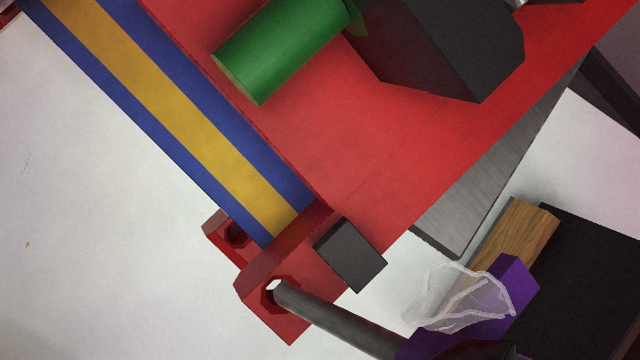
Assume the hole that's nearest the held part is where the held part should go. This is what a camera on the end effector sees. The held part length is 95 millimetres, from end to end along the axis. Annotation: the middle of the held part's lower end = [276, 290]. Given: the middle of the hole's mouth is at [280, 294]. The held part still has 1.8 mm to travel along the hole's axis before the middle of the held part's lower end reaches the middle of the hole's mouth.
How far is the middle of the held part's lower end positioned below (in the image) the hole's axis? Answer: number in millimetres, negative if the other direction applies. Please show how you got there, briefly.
Leading end at [276, 290], hole at [280, 294]
Gap along the axis ≈ 1.8 mm
Pushed straight in, it lands at [275, 288]
Its miss has a component of 7.3 px toward the top of the picture
Scale that way ≈ 3.43 px/mm
Offset = 7.3 / 3.43 = 2.1 mm
Answer: -2.1

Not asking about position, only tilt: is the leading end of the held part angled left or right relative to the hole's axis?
left

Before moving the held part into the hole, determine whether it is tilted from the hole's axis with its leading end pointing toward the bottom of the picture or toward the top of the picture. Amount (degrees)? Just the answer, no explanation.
down, 7 deg

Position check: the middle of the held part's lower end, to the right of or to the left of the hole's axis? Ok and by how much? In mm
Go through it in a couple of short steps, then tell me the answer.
Leading end at [276, 290], hole at [280, 294]
Gap along the axis ≈ 1.8 mm
Pushed straight in, it lands at [275, 288]
Its miss has a component of 5.6 px left
Scale that way ≈ 3.56 px/mm
Offset = 5.6 / 3.56 = 1.6 mm
Answer: left, 1.6 mm
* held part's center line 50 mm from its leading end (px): [374, 340]
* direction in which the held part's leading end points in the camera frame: [-0.46, -0.07, 0.88]
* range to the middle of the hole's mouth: 19.7 cm
